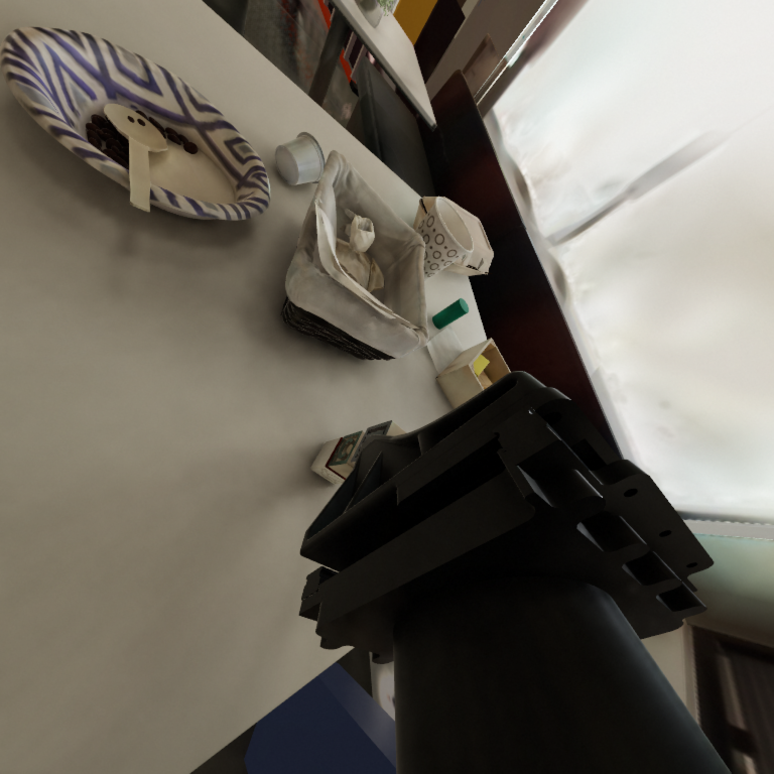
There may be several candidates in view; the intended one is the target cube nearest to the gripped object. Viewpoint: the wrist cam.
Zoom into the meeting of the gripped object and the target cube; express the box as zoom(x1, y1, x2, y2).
zoom(290, 400, 400, 510)
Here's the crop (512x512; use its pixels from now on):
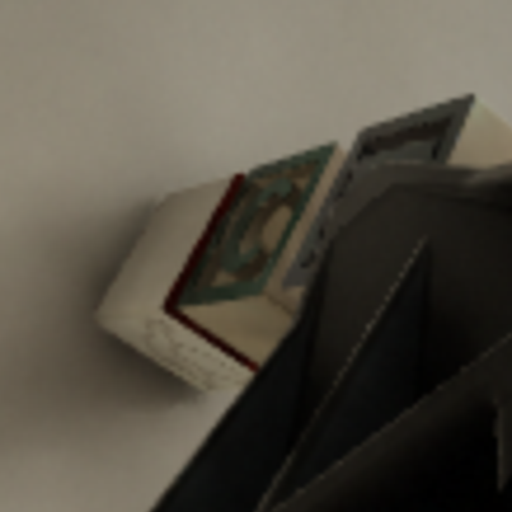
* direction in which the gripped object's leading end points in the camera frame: [-0.61, 0.33, 0.72]
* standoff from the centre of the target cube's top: 10.4 mm
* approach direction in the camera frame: [-0.63, 0.31, 0.71]
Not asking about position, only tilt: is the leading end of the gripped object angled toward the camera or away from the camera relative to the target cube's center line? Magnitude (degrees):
away, 1.5°
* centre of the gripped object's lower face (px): (391, 257)
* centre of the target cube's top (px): (366, 263)
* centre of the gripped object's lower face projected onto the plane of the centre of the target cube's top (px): (354, 263)
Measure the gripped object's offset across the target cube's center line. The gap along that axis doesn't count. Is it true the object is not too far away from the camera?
Yes
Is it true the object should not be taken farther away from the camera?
No
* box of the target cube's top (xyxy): [258, 139, 458, 392]
